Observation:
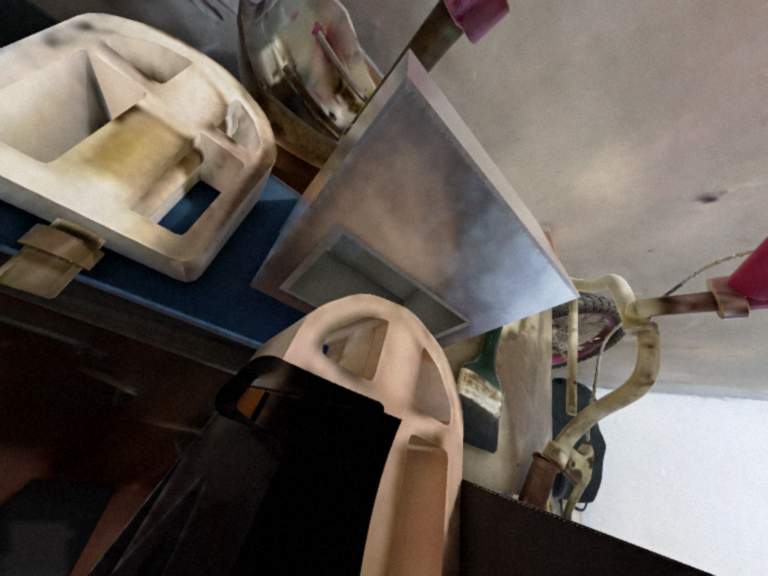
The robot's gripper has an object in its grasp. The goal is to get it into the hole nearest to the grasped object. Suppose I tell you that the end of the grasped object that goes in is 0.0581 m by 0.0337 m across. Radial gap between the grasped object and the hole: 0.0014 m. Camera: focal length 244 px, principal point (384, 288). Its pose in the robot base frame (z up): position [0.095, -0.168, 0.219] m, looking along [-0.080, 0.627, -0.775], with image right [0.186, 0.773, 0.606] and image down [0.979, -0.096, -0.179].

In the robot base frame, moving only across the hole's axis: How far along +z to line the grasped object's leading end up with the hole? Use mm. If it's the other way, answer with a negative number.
-0.4
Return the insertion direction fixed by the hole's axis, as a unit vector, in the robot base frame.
[-0.77, 0.54, -0.33]
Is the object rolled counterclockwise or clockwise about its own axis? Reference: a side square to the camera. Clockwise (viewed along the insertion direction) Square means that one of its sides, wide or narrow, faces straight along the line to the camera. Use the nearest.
clockwise
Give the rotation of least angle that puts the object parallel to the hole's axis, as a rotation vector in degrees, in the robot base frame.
[-5, -4, 7]
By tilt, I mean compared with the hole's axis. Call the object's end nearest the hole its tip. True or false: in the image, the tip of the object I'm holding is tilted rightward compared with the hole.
True
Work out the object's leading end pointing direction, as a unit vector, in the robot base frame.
[-0.72, 0.65, -0.22]
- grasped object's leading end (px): (377, 325)
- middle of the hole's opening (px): (380, 306)
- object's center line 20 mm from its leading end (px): (361, 379)
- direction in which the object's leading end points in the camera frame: [0.24, -0.73, 0.64]
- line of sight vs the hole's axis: 54 degrees
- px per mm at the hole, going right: 2.6
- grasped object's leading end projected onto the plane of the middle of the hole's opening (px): (380, 305)
